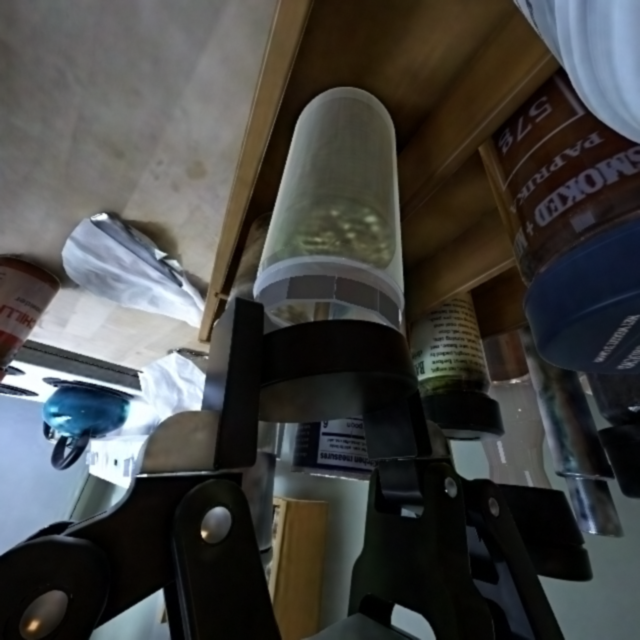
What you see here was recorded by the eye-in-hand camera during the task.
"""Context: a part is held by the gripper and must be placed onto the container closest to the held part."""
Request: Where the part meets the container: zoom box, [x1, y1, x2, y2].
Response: [190, 270, 450, 530]
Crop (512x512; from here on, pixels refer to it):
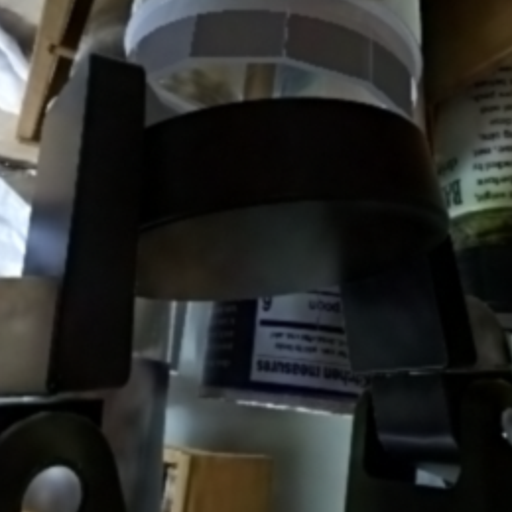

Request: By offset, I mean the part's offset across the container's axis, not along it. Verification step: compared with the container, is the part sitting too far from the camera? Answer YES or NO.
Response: YES

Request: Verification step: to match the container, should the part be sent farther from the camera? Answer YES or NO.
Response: NO

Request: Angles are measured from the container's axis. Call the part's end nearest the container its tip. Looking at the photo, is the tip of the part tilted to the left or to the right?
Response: To the left.

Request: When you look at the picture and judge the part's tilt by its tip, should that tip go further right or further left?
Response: The tip should go further right.

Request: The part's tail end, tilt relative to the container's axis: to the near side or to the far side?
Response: near side

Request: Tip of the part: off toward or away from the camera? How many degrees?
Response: Away, 3°
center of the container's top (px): [263, 135]
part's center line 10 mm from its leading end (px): [268, 245]
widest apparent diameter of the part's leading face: 341 px
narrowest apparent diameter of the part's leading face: 135 px
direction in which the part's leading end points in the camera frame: [-0.11, -0.85, 0.51]
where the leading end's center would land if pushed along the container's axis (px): [264, 145]
